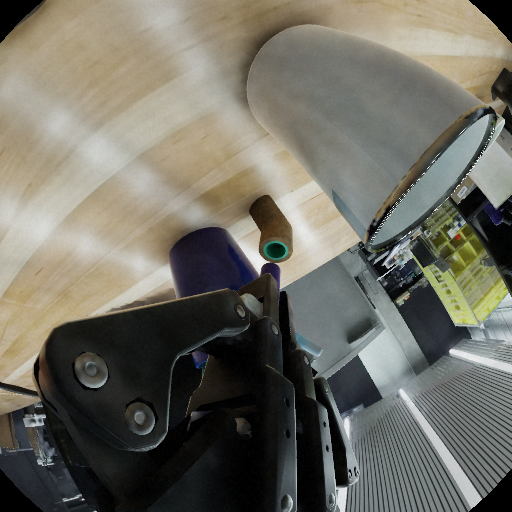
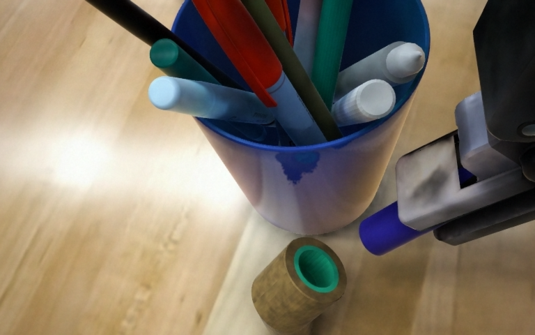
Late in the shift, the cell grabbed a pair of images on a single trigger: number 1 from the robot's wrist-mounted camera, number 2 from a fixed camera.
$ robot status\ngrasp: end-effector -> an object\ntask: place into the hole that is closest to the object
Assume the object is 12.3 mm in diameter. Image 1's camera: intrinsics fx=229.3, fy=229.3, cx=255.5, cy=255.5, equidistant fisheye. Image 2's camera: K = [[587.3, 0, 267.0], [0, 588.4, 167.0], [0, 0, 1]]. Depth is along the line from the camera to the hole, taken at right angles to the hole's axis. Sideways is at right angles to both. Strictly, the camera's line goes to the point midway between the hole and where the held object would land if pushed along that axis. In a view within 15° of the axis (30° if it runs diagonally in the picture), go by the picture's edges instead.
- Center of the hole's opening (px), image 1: (275, 250)
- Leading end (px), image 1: (270, 270)
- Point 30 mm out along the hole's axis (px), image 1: (273, 282)
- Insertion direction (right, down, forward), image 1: [0.11, -0.67, 0.73]
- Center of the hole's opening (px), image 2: (316, 268)
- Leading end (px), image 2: (372, 238)
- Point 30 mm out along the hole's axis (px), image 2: (369, 220)
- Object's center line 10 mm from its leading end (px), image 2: (396, 225)
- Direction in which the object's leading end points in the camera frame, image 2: [-0.60, 0.47, 0.65]
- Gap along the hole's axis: 24.2 mm
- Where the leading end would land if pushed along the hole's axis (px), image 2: (329, 275)
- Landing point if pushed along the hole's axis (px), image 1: (273, 245)

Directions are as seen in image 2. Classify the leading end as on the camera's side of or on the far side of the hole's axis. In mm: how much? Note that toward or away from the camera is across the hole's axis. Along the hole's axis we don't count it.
Far side, 2.8 mm

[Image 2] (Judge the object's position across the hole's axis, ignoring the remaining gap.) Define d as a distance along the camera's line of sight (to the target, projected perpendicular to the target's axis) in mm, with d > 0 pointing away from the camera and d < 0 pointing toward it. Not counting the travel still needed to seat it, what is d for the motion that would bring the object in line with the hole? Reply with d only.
-2.8

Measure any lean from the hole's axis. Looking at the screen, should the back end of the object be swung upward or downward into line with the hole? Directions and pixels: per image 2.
upward

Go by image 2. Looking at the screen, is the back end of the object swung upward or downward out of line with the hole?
downward

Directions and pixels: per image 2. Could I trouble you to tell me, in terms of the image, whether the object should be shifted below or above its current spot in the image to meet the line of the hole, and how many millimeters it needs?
Above, 4.5 mm

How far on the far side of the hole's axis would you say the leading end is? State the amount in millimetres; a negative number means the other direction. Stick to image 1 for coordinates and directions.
-4.8

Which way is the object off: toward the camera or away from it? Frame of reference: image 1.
Toward the camera, 4.8 mm.
